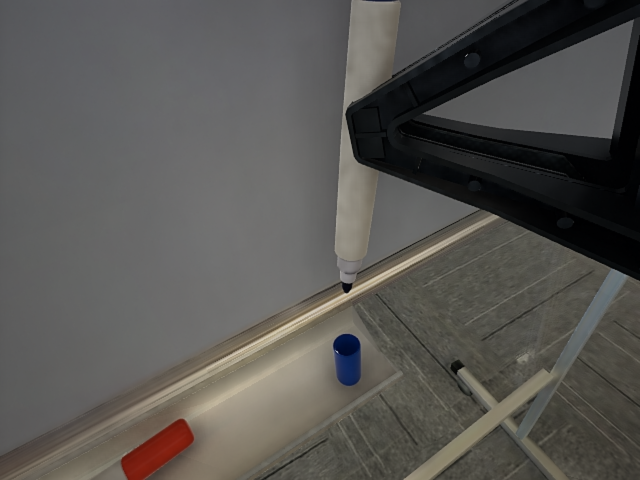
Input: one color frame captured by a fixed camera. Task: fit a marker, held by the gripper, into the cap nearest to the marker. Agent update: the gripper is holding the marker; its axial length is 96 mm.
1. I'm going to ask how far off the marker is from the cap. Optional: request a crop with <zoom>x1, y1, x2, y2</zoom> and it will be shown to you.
<zoom>220, 170, 430, 380</zoom>
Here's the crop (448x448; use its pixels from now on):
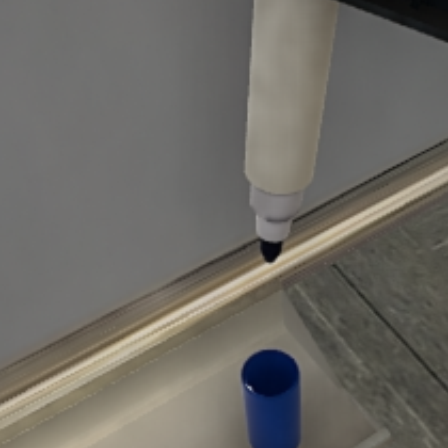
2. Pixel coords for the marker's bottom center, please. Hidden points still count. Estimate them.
[269, 261]
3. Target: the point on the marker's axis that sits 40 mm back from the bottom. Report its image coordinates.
[289, 65]
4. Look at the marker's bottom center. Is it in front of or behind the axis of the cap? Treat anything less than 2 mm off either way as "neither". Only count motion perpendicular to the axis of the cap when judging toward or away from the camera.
Behind
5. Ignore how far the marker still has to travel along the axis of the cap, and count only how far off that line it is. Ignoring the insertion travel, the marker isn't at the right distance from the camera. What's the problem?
It's too far from the camera.
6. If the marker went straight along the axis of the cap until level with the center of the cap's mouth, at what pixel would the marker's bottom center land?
[272, 326]
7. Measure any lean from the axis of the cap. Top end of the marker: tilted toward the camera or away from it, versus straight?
Away
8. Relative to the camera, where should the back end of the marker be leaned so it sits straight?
Toward the camera
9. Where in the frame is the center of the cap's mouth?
[270, 373]
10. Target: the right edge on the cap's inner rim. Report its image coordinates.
[295, 372]
